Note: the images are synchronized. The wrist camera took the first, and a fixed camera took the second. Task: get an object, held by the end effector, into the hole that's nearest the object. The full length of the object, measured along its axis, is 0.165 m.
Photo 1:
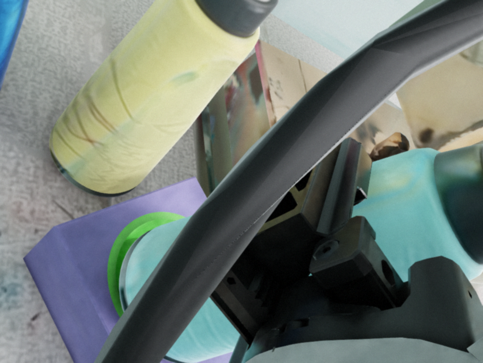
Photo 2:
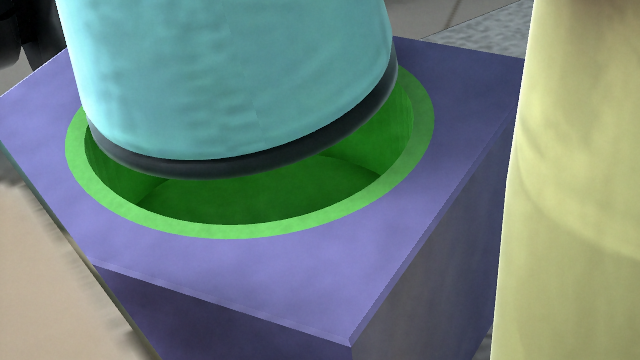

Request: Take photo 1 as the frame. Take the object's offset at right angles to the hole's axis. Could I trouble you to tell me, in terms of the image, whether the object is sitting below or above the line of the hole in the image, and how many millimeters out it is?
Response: Below, 5.0 mm

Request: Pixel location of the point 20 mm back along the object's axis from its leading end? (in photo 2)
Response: (216, 12)

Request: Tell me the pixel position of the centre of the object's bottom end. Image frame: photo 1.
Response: (177, 292)

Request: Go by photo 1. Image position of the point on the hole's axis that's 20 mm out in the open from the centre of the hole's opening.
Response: (197, 271)

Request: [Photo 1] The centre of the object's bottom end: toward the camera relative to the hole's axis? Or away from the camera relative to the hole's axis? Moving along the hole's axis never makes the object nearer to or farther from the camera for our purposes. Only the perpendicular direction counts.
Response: toward

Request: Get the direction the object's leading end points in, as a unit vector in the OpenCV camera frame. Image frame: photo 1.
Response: [-0.70, 0.34, 0.63]

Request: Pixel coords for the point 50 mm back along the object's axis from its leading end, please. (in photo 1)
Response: (242, 273)

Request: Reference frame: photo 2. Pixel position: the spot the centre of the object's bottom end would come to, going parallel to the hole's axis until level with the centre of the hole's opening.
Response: (241, 106)

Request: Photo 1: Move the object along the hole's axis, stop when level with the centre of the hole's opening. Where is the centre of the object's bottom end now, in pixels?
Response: (173, 294)

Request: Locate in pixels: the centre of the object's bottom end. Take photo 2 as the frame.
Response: (239, 91)

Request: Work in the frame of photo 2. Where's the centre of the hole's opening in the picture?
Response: (244, 124)

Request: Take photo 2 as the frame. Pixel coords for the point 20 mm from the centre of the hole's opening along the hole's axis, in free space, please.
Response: (232, 45)

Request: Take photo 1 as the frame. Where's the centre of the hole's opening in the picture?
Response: (177, 281)

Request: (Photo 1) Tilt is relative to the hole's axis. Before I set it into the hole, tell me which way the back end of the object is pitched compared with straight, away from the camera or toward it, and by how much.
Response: Away from the camera by 3°

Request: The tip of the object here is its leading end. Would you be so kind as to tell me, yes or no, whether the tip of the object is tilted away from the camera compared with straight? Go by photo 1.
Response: No

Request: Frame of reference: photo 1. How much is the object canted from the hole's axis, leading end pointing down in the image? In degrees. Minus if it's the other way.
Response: -6

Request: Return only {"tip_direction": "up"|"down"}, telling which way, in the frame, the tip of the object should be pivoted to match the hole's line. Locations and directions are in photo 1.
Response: {"tip_direction": "down"}

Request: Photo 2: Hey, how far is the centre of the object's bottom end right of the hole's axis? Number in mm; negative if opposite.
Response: -0.1
